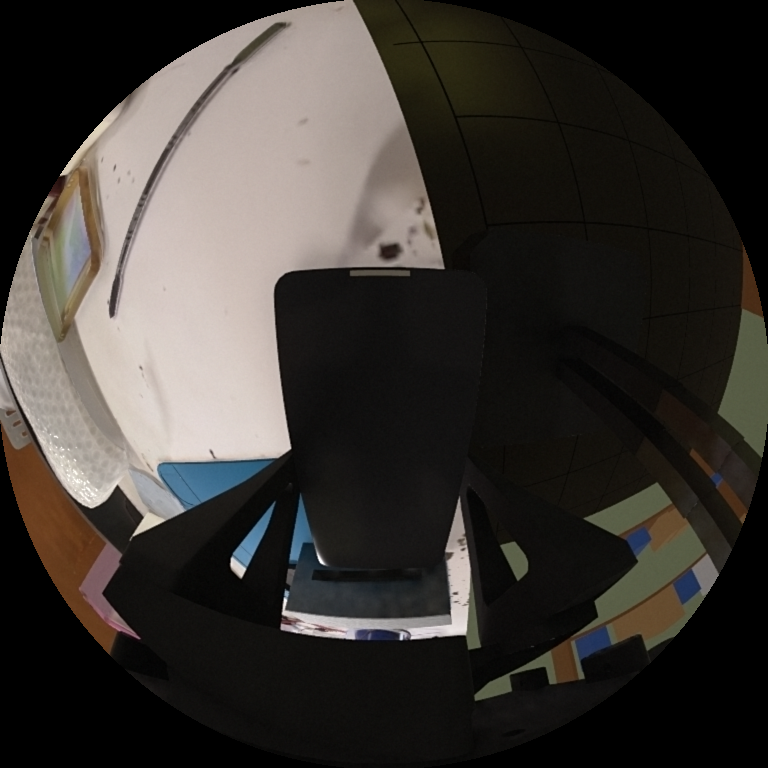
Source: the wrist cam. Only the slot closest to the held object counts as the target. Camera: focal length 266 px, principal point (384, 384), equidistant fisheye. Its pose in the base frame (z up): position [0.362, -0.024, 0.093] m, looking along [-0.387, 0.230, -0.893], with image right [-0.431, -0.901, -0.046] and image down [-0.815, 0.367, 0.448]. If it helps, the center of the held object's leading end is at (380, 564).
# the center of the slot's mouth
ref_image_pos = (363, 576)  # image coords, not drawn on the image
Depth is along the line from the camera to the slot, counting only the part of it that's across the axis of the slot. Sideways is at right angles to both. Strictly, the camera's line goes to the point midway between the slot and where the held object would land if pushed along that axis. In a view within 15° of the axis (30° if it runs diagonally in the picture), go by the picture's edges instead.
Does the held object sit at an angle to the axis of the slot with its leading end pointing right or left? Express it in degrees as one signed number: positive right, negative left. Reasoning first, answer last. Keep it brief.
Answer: Leading end at (380, 564)
50 mm back along its center line: (380, 507)
If it were straight, that would be at (352, 518)
The difference has a component of 28.7 px right
At about 2.2 px/mm, that's 28.7 / 2.2 = 13.0 mm
Its tail end leans asin(13.0 / 50) = 15° that way, so its leading end points left
Final answer: -15
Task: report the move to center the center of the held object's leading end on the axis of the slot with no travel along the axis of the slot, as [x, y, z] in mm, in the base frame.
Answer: [2.6, 12.4, 3.4]
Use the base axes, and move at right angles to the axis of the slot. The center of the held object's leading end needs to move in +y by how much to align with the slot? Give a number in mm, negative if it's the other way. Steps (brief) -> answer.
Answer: Move right ≈ -12.4 mm, along [-0.17, -0.80, -0.57]
Move away from the camera ≈ 4.5 mm, along [0.12, 0.56, -0.82]
y: -12.4 × -0.8 + 4.5 × 0.56 = 12.4 mm
Final answer: 12.4
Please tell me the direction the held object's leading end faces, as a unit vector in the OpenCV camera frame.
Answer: [0.00, 0.94, 0.33]
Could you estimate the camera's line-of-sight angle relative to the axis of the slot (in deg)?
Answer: 28°
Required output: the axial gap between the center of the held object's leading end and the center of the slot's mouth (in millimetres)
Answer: 10.3 mm
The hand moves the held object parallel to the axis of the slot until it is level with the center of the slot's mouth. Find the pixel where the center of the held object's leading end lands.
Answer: (384, 570)
